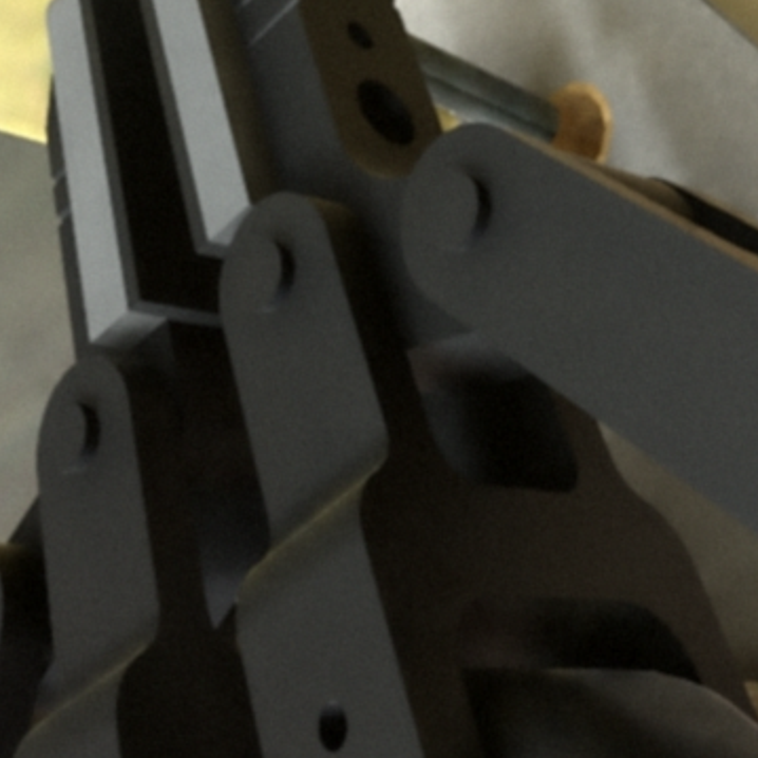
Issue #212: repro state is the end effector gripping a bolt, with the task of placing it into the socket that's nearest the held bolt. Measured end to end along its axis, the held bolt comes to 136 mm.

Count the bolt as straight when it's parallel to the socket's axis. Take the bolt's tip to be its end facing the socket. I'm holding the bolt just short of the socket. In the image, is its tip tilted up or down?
Down
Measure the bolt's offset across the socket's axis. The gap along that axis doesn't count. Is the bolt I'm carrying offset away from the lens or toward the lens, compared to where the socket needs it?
It's offset away from the lens.
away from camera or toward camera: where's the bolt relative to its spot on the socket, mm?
away from camera, 4.8 mm
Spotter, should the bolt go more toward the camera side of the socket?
Yes
